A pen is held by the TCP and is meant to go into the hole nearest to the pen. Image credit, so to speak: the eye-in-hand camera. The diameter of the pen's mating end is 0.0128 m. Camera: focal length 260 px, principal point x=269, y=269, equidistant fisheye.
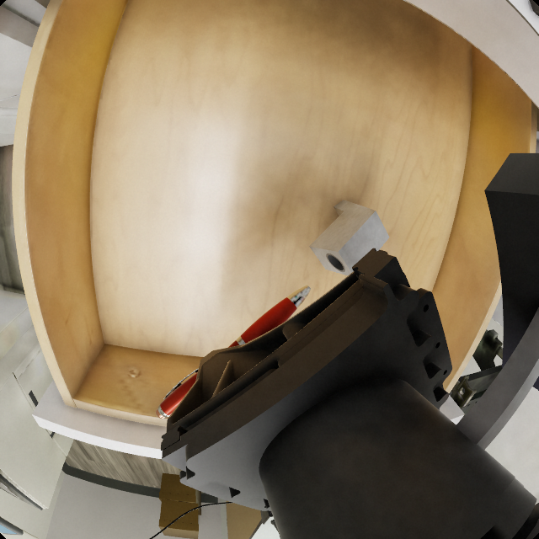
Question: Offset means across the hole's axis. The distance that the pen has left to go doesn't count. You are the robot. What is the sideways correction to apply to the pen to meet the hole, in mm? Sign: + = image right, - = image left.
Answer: +1.6 mm
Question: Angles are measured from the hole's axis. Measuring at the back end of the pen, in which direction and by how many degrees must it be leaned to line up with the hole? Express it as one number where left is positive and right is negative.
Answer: -4°
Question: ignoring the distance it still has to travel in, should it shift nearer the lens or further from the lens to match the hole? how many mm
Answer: nearer the lens, 3.4 mm
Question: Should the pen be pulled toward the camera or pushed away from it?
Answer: pulled
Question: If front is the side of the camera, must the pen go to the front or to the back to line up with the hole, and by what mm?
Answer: To the front, 3.4 mm.
